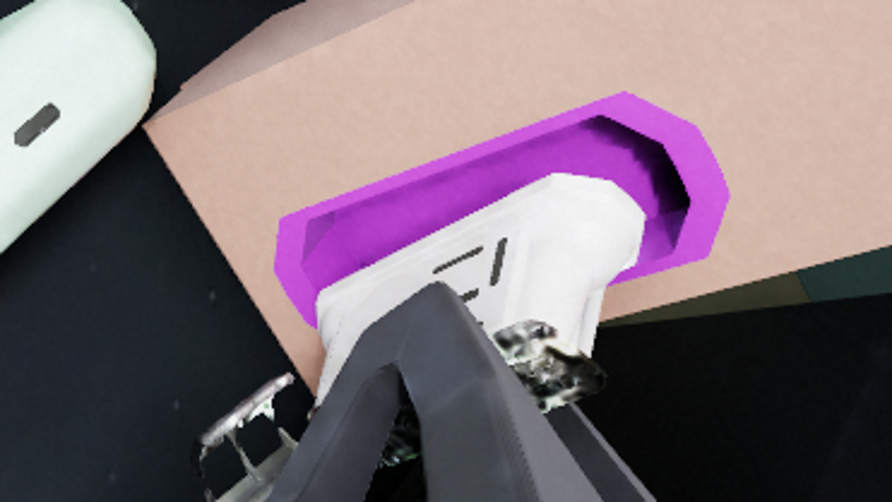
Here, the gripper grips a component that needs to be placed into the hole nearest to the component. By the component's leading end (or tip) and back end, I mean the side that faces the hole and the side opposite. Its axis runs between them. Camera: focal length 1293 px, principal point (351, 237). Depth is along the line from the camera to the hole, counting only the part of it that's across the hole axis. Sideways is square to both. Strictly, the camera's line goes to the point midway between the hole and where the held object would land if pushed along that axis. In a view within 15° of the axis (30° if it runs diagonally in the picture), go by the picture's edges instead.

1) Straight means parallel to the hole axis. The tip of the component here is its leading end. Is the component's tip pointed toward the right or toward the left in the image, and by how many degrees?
Toward the left, 13°
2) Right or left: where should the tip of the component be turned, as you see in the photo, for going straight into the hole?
right
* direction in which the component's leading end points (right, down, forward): [0.23, -0.73, 0.65]
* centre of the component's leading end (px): (469, 270)
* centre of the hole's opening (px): (479, 236)
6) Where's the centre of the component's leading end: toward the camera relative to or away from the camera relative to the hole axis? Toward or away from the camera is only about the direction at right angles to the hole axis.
away
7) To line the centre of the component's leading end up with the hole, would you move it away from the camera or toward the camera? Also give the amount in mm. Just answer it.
toward, 3 mm
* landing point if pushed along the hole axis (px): (478, 255)
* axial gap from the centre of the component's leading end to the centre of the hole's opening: 4 mm
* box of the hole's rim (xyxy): [302, 117, 686, 335]
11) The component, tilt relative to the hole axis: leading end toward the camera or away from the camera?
toward
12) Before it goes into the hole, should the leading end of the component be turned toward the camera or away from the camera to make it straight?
away
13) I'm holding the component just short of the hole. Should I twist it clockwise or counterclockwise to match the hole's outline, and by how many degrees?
Clockwise, 10 degrees.
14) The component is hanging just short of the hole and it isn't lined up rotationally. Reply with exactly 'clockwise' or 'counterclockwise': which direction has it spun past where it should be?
counterclockwise
